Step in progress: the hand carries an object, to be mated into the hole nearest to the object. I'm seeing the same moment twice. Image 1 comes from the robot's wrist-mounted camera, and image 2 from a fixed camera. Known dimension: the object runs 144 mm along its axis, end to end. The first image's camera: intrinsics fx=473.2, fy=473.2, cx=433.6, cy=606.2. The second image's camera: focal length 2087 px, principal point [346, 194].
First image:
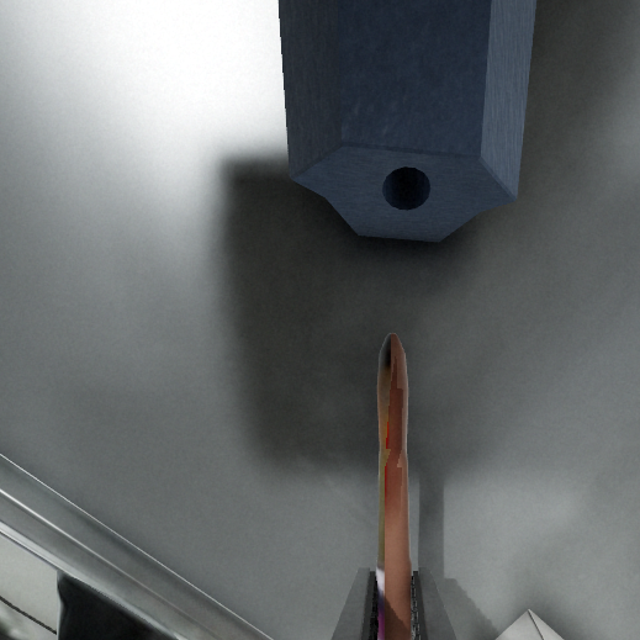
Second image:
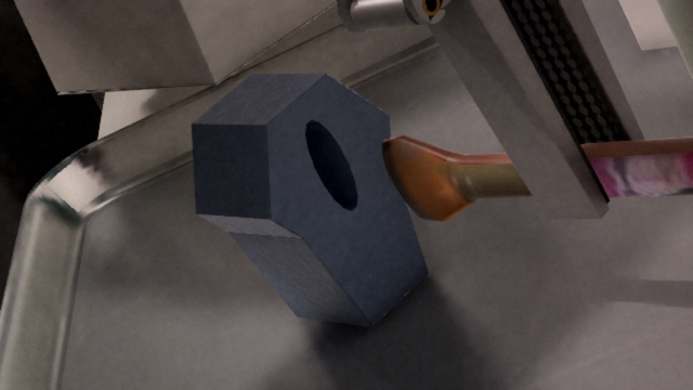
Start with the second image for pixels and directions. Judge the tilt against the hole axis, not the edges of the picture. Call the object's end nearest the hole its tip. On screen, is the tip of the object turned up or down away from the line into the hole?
down
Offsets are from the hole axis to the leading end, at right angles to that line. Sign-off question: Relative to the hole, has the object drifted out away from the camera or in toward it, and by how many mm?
In toward the camera, 1.4 mm
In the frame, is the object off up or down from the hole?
down
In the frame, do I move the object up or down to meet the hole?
up
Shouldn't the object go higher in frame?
Yes
